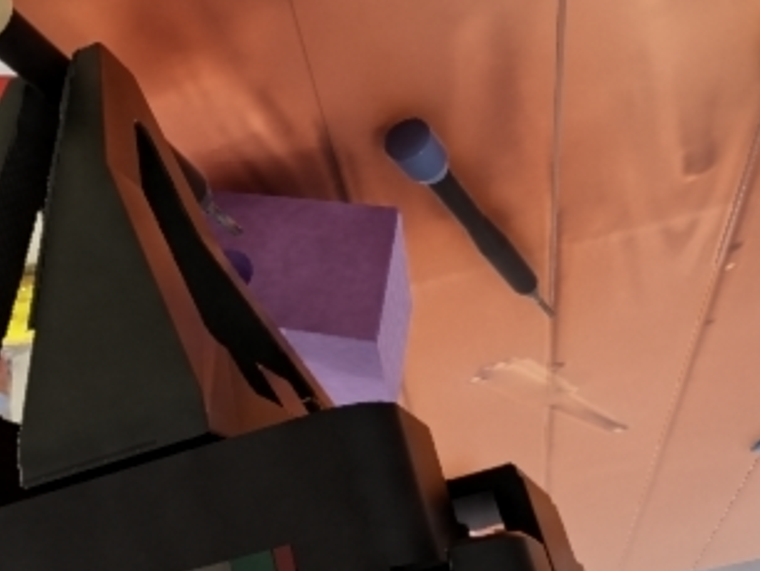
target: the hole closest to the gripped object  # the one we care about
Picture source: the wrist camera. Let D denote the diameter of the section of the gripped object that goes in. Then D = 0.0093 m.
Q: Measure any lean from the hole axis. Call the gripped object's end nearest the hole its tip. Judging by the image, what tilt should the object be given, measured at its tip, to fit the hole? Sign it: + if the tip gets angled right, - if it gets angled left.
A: -14°
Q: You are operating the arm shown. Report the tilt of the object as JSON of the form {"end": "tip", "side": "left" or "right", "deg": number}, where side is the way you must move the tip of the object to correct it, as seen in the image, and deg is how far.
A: {"end": "tip", "side": "left", "deg": 14}
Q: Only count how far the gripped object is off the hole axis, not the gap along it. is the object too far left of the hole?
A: no
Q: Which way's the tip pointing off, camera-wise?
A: Away from the camera.
